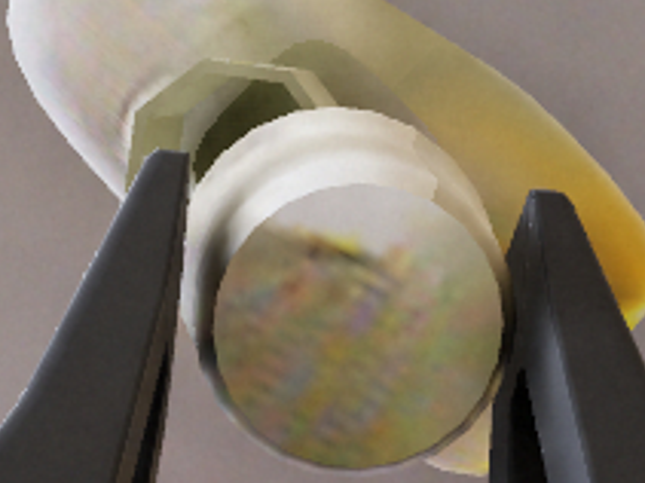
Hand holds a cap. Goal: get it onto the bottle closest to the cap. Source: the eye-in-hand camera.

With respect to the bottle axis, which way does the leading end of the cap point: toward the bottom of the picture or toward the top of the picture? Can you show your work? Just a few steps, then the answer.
Leading end at [334, 263]
20 mm back along its center line: [352, 309]
If it were straight, that would be at [310, 292]
The difference has a component of 16.5 px toward the bottom of the picture
At about 12.0 px/mm, that's 16.5 / 12.0 = 1.4 mm
Its rear end leans asin(1.4 / 20) = 4° that way, so its leading end points toward the top of the picture
Final answer: Up
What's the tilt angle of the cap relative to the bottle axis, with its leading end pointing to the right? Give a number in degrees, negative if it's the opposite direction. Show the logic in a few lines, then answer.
Leading end at [334, 263]
20 mm back along its center line: [352, 309]
If it were straight, that would be at [310, 292]
The difference has a component of 41.3 px to the right
At about 12.05 px/mm, that's 41.3 / 12.05 = 3.4 mm
Its rear end leans asin(3.4 / 20) = 10° that way, so its leading end points to the left
Final answer: -10
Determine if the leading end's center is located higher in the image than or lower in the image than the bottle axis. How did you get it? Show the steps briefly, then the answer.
Leading end at [334, 263], bottle at [233, 169]
Gap along the axis ≈ 18.9 mm
Pushed straight on, it lands at [352, 242]
Its miss has a component of 71.8 px toward the bottom of the picture
Scale that way ≈ 9.29 px/mm
Offset = 71.8 / 9.29 = 7.7 mm
Final answer: Lower
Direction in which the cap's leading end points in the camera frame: [-0.09, -0.15, 0.98]
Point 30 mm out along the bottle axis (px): [177, 190]
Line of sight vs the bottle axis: 10°
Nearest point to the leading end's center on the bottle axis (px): [200, 181]
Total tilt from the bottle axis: 11°
